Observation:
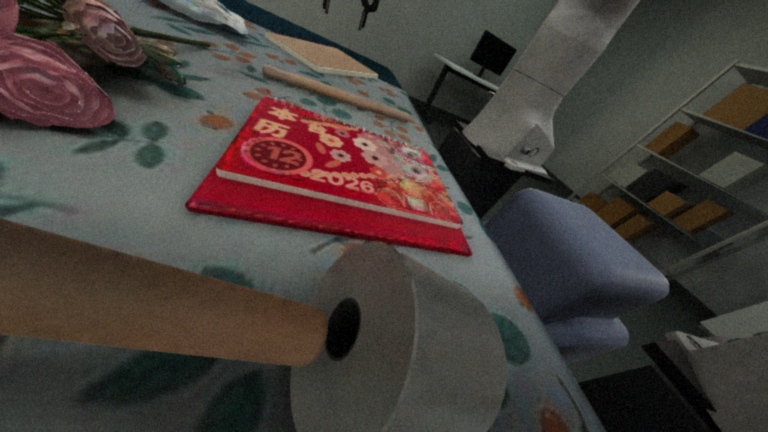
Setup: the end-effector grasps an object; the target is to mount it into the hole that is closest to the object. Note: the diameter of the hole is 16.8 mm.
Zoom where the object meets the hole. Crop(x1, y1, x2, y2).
crop(140, 152, 420, 432)
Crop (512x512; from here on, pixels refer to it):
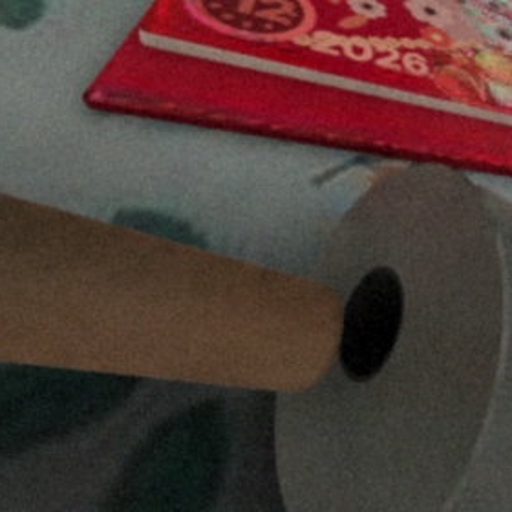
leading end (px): (329, 338)
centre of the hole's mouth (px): (369, 320)
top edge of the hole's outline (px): (382, 270)
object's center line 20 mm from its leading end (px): (205, 314)
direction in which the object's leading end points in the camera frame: [0.70, 0.46, 0.54]
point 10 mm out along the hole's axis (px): (320, 307)
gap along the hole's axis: 6.1 mm
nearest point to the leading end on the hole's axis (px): (340, 312)
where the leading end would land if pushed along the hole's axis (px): (360, 345)
